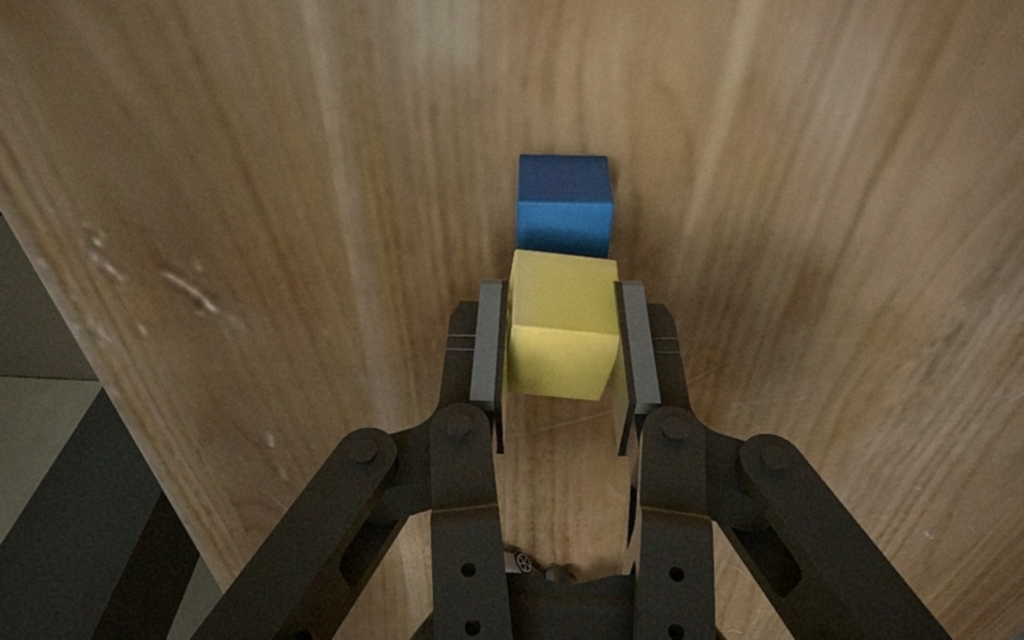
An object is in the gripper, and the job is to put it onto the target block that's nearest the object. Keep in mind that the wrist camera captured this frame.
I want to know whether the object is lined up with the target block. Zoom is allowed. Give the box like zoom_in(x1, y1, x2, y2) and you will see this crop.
zoom_in(430, 90, 710, 370)
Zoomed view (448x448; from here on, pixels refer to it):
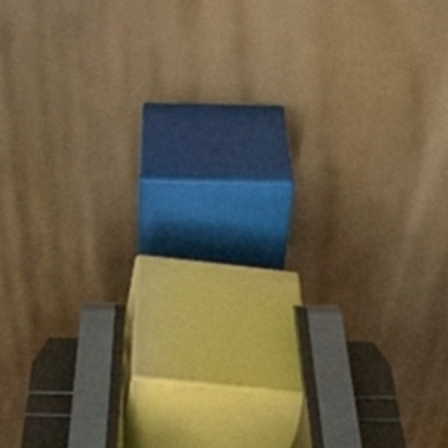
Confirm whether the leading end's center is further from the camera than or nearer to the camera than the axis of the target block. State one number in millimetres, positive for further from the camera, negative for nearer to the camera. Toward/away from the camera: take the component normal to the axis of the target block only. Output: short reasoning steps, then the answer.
Leading end at (203, 318), target block at (212, 244)
Gap along the axis ≈ 11.2 mm
Pushed straight on, it lands at (203, 276)
Its miss has a component of 32.2 px further from the camera
Scale that way ≈ 4.71 px/mm
Offset = 32.2 / 4.71 = 6.8 mm
=> 6.8
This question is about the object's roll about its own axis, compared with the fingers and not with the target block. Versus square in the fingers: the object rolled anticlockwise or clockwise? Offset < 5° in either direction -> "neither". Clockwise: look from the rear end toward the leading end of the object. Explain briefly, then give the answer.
Across its leading end, its midline runs from (126, 309) to (280, 326)
Square in the fingers, that would run from (125, 317) to (282, 319)
So it's rolled about 8° clockwise
=> clockwise
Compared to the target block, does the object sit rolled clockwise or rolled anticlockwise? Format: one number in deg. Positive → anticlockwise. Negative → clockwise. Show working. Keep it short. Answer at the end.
Across its leading end, its midline runs from (126, 309) to (280, 326)
Matched to the target block, that would run from (125, 316) to (282, 320)
So it's rolled about 7° clockwise
=> -7
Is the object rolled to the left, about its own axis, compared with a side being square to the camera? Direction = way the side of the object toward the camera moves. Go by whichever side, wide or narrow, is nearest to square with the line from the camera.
no
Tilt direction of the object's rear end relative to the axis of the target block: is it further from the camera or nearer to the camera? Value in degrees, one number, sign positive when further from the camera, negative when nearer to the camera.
6
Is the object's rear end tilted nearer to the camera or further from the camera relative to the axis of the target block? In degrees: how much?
further, 6°
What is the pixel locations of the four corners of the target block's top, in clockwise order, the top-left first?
(137, 177), (296, 181), (280, 304), (135, 300)
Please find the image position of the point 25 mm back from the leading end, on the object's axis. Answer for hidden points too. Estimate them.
(206, 438)
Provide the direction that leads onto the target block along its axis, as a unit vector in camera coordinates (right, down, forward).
[0.04, -0.68, 0.74]
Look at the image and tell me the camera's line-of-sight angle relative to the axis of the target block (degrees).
36°
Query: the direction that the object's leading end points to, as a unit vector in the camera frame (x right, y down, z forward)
[0.03, -0.75, 0.66]
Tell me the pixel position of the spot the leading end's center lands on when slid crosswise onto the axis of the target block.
(213, 285)
